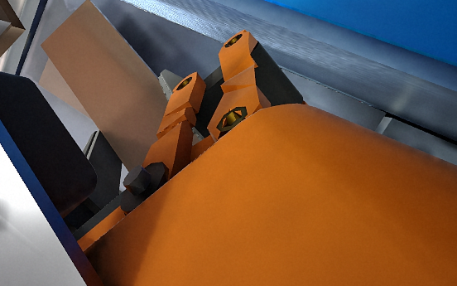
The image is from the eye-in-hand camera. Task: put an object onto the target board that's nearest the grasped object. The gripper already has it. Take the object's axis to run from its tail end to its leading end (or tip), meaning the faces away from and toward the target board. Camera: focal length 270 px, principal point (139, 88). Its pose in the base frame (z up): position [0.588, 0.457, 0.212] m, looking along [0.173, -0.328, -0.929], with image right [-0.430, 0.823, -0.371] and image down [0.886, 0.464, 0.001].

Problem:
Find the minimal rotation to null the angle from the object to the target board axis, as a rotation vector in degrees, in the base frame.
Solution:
[-2, 10, 0]

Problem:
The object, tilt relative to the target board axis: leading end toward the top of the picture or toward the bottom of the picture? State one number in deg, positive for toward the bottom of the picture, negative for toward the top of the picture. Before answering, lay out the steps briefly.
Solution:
Leading end at (151, 125)
10 mm back along its center line: (146, 124)
If it were straight, that would be at (145, 127)
The difference has a component of 2.6 px toward the top of the picture
At about 1.74 px/mm, that's 2.6 / 1.74 = 1.5 mm
Its tail end leans asin(1.5 / 10) = 9° that way, so its leading end points toward the bottom of the picture
So: 9

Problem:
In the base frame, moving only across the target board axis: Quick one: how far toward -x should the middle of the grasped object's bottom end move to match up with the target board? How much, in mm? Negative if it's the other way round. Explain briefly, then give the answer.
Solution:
Move toward the bottom of the picture ≈ -9.3 mm, along [0.70, 0.72, 0.00]
Move away from the viewer ≈ 10.2 mm, along [0.72, -0.70, 0.00]
x: -9.3 × 0.7 + 10.2 × 0.72 = 0.8 mm
So: -0.8

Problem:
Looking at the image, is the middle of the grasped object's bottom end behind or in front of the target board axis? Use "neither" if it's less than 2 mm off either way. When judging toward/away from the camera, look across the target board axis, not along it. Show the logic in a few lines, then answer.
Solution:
Leading end at (151, 125), target board at (140, 113)
Gap along the axis ≈ 13.3 mm
Pushed straight on, it lands at (157, 123)
Its miss has a component of 14.3 px toward the viewer
Scale that way ≈ 1.4 px/mm
Offset = 14.3 / 1.4 = 10.2 mm
So: In front

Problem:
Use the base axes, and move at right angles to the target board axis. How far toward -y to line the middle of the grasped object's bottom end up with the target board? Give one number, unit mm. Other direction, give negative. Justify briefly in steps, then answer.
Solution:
Move toward the bottom of the picture ≈ -9.3 mm, along [0.70, 0.72, 0.00]
Move away from the viewer ≈ 10.2 mm, along [0.72, -0.70, 0.00]
y: -9.3 × 0.72 + 10.2 × -0.7 = -13.8 mm
So: 13.8

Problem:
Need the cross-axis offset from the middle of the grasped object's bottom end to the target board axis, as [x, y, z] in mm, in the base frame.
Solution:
[0.8, -13.8, 0.0]

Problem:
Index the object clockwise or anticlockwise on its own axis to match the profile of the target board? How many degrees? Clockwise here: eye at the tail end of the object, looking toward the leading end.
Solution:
20° anticlockwise

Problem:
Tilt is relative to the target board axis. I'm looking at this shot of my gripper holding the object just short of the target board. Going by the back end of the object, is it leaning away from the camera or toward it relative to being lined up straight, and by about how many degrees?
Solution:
Toward the camera, 6°

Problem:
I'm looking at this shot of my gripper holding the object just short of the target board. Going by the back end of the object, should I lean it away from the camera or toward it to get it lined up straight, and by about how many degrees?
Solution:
Away from the camera, 6°

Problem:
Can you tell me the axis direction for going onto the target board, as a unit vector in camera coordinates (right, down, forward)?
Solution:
[0.37, 0.00, 0.93]

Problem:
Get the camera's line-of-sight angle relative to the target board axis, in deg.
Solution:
22

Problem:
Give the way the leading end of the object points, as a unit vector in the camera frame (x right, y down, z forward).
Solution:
[0.31, 0.17, 0.93]

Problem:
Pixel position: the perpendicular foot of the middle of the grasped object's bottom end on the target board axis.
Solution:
(132, 115)
